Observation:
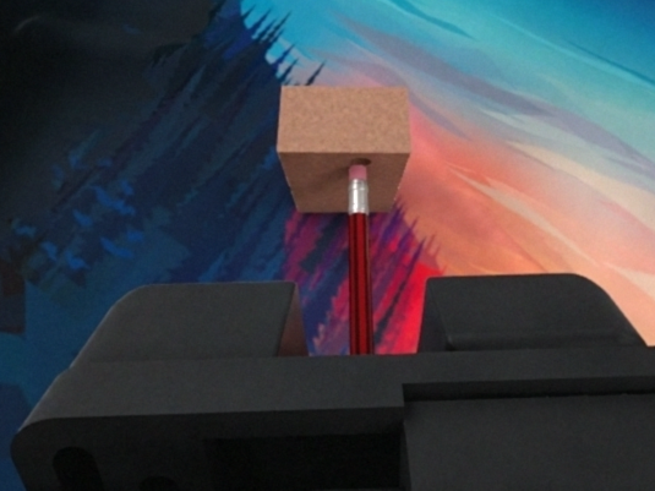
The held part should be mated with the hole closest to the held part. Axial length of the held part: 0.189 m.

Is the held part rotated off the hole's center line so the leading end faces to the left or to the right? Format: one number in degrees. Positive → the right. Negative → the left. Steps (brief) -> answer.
Leading end at (357, 167)
50 mm back along its center line: (360, 286)
If it were straight, that would be at (358, 289)
The difference has a component of 2.0 px to the right
At about 2.65 px/mm, that's 2.0 / 2.65 = 0.8 mm
Its rear end leans asin(0.8 / 50) = 1° that way, so its leading end points to the left
Final answer: -1
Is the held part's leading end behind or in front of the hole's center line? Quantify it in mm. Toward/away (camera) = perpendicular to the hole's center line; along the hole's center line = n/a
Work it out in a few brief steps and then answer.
Leading end at (357, 167), hole at (360, 162)
Gap along the axis ≈ 0.7 mm
Pushed straight in, it lands at (357, 166)
Its miss has a component of 4.1 px away from the viewer
Scale that way ≈ 0.86 px/mm
Offset = 4.1 / 0.86 = 4.8 mm
Final answer: behind, 4.8 mm
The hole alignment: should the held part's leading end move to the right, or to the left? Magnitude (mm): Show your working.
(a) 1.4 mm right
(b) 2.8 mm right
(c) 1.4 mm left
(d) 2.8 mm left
Leading end at (357, 167), hole at (360, 162)
Gap along the axis ≈ 0.7 mm
Pushed straight in, it lands at (357, 166)
Its miss has a component of 3.2 px to the left
Scale that way ≈ 2.34 px/mm
Offset = 3.2 / 2.34 = 1.4 mm
Final answer: a
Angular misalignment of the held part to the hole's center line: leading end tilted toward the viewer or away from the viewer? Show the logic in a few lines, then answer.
If it were straight, the held part would be seen about 69° from end-on
It's seen about 62° from end-on
Its rear end leans 69 - 62 = 7° toward the viewer, so its leading end points away from the viewer
Final answer: away
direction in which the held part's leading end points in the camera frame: [-0.03, -0.85, 0.53]
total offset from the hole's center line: 5.0 mm
